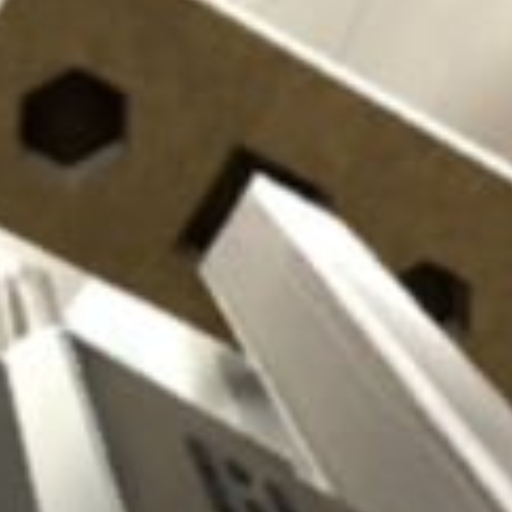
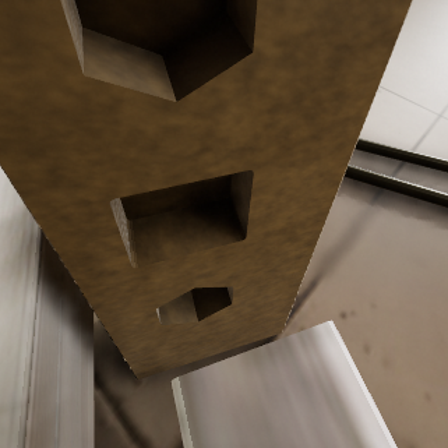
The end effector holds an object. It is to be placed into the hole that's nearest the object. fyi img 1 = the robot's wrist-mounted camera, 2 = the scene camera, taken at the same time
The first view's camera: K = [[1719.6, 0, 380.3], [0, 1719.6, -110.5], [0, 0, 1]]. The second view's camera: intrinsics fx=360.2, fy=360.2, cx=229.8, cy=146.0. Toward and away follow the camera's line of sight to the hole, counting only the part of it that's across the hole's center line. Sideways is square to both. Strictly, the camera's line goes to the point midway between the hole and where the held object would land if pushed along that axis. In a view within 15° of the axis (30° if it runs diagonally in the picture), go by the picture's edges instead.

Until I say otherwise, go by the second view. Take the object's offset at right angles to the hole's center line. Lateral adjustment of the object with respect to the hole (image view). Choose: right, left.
Left
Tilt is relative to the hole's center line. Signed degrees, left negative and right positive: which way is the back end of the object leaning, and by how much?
+2°
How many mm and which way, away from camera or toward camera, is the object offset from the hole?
4.4 mm toward the camera.
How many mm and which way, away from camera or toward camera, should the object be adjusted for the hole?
4.4 mm away from the camera.
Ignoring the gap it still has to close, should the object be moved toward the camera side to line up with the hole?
No
